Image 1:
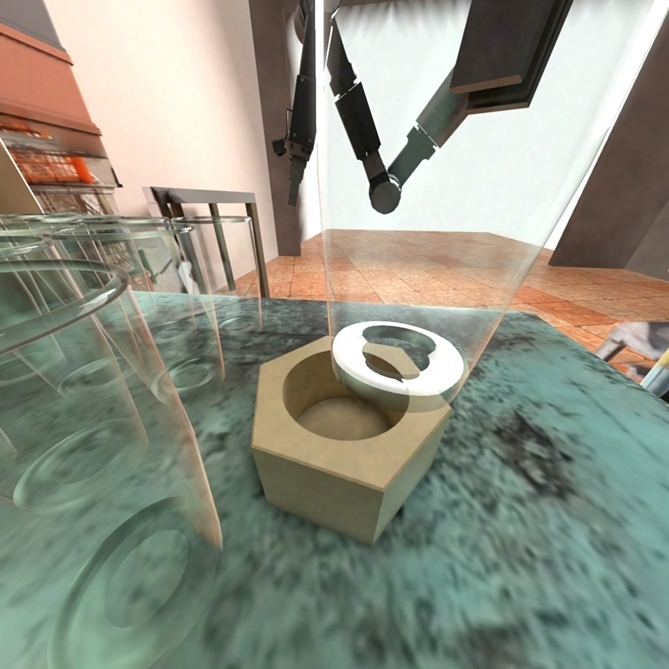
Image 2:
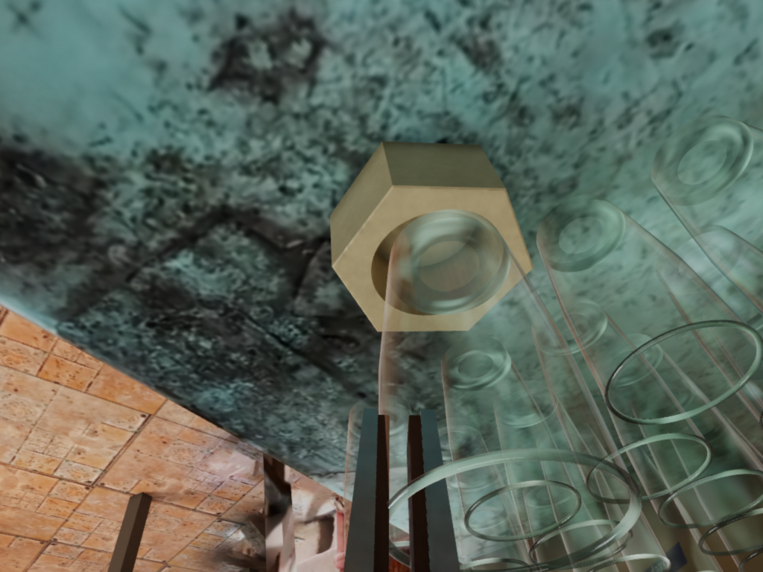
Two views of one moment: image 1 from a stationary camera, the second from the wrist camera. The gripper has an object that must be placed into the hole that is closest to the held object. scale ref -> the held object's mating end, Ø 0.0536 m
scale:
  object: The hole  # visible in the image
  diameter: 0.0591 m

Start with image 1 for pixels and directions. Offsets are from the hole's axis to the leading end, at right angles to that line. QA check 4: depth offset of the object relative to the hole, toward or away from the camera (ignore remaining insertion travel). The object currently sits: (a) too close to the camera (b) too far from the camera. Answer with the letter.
a

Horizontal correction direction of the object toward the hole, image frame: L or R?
L

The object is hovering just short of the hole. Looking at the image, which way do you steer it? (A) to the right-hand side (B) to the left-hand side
B

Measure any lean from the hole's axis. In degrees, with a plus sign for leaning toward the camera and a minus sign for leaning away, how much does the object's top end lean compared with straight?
-3°

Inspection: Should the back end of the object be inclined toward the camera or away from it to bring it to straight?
The back end should be inclined 3° toward the camera.

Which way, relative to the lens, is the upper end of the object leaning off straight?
Away from the lens

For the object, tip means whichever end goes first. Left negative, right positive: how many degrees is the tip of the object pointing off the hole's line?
-2°

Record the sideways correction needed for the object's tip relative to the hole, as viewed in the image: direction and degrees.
Right, 2°
